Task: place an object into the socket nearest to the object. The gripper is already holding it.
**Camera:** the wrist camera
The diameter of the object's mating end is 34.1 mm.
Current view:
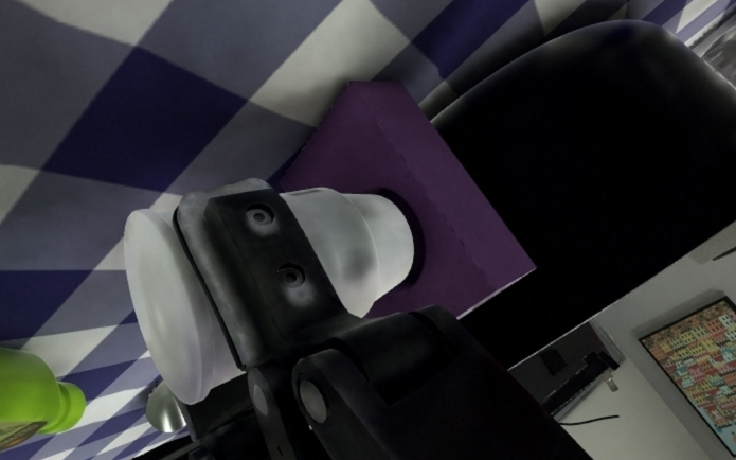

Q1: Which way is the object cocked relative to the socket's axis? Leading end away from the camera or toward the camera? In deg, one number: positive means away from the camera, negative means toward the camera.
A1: -8
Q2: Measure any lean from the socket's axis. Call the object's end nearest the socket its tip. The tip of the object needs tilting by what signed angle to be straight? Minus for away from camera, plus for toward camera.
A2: -8°
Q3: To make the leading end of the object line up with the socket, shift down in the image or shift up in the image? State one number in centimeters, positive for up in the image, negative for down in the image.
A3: 0.0
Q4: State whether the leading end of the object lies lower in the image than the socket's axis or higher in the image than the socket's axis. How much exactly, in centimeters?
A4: 0.0 cm
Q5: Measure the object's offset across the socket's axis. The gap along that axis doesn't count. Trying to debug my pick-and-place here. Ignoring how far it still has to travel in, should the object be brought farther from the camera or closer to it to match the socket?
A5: Farther
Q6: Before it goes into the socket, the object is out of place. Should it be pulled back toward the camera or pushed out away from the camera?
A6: Pushed out
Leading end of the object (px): (384, 239)
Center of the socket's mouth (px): (379, 241)
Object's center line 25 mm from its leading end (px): (319, 259)
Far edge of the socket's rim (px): (342, 253)
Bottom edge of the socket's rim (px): (395, 295)
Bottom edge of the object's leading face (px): (397, 282)
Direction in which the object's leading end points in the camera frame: [0.77, -0.23, 0.60]
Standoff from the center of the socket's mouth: 0.9 cm
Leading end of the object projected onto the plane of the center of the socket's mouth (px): (401, 234)
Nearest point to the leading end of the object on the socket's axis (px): (362, 247)
